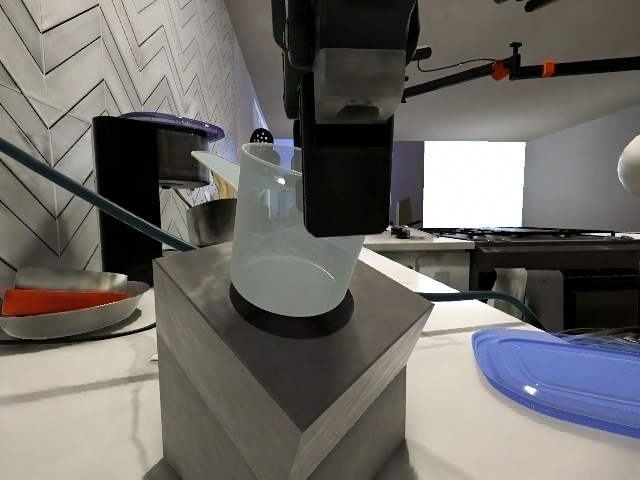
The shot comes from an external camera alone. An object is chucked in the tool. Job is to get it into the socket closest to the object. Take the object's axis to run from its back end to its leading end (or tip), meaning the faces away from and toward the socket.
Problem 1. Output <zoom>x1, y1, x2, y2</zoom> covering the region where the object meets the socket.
<zoom>180, 160, 410, 390</zoom>
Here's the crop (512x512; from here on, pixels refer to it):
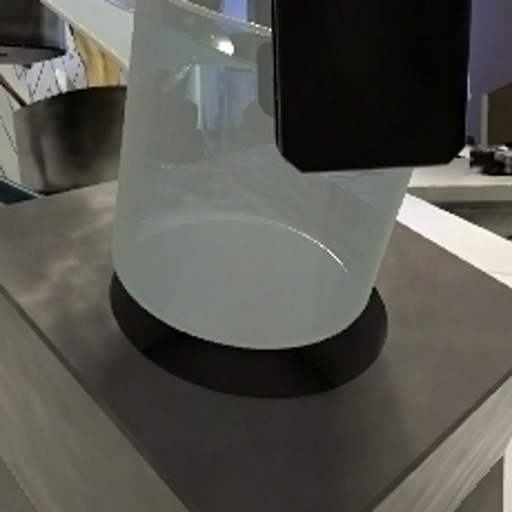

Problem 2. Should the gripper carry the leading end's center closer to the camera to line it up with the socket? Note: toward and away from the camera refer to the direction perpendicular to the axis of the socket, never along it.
yes

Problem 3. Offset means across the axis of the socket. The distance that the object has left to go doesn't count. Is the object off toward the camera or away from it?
away

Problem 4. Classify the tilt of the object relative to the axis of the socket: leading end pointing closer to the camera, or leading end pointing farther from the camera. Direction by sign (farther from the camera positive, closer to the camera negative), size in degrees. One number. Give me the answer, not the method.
-2

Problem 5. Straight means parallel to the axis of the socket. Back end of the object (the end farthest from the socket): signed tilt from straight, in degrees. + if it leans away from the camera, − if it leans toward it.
2°

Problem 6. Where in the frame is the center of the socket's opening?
(253,293)

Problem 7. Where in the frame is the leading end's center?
(242,269)

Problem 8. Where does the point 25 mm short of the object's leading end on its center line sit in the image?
(271,141)

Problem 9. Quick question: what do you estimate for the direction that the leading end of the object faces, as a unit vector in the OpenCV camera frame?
[-0.23, 0.89, 0.40]

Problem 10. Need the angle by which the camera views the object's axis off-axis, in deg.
57°

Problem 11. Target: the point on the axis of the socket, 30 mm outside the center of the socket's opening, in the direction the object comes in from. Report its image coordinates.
(286,135)

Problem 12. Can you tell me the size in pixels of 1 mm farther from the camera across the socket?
3.5

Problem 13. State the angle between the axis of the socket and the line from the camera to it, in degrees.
53°

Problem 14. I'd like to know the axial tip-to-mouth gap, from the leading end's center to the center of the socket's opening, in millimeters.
1.4 mm

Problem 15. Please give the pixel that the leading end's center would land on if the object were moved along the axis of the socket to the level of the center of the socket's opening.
(241,276)

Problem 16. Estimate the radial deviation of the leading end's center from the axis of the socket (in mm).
5.1 mm
